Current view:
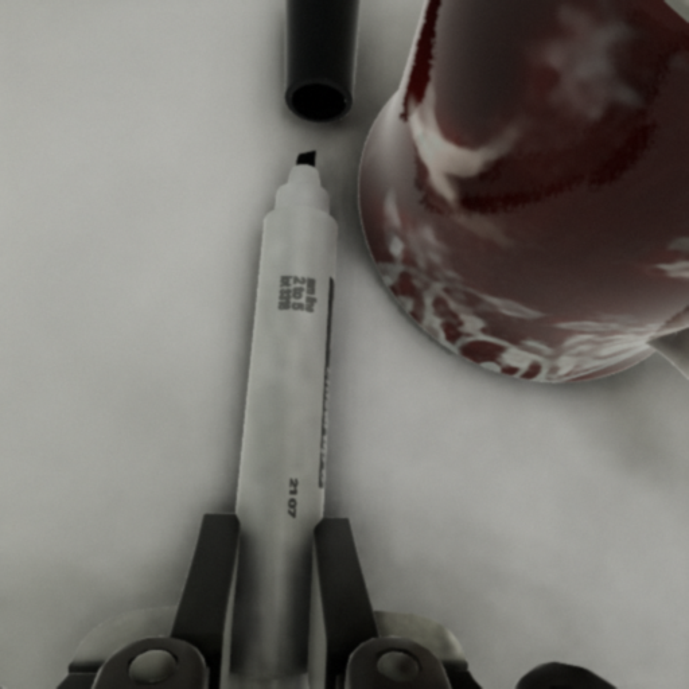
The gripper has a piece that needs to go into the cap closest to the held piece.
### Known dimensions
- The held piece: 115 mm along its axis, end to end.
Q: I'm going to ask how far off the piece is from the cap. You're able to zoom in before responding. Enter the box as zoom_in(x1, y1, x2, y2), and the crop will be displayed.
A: zoom_in(220, 50, 480, 310)
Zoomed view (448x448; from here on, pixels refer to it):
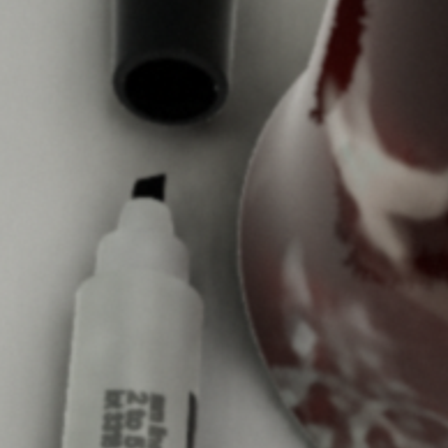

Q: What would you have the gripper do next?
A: Tilt the piece's rear end 3.3° away from the viewer, pivoting on its leading end. Then slide it straight in.
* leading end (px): [153, 176]
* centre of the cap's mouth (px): [170, 90]
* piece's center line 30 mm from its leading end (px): [138, 375]
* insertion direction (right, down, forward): [0.04, -0.97, 0.25]
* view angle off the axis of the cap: 52.4°
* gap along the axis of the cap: 14 mm
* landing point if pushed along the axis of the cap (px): [158, 90]
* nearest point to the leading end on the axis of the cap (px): [165, 177]
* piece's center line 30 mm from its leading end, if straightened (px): [141, 380]
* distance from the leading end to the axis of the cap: 2 mm
